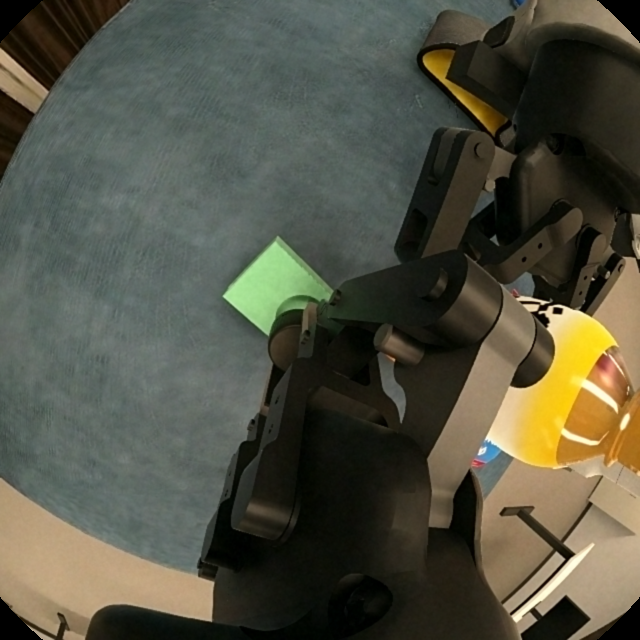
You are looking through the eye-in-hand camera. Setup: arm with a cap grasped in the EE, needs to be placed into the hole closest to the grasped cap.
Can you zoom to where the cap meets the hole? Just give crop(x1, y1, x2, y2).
crop(230, 260, 360, 390)
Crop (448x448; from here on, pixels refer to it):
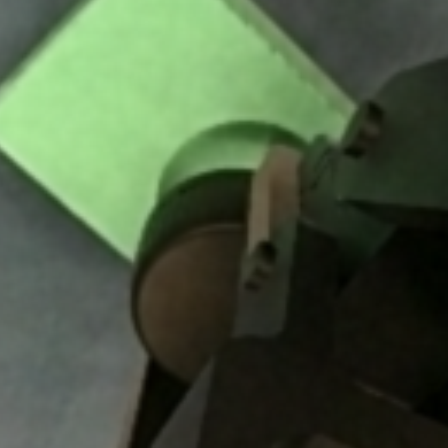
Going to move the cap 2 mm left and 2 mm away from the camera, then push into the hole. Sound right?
Not yet. That move goes the wrong way. Move the cap 2 mm right and 2 mm away from the camera. Then guide it straight in.
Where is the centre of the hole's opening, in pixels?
(246, 205)
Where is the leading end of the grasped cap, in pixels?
(234, 255)
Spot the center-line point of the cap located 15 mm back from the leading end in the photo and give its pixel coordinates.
(233, 307)
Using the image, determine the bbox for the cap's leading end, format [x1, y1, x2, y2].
[139, 167, 330, 335]
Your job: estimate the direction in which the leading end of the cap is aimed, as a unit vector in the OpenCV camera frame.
[-0.05, -0.43, 0.90]
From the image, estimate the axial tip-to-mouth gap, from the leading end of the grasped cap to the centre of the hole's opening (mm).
21 mm
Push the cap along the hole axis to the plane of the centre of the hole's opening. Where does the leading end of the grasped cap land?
(234, 196)
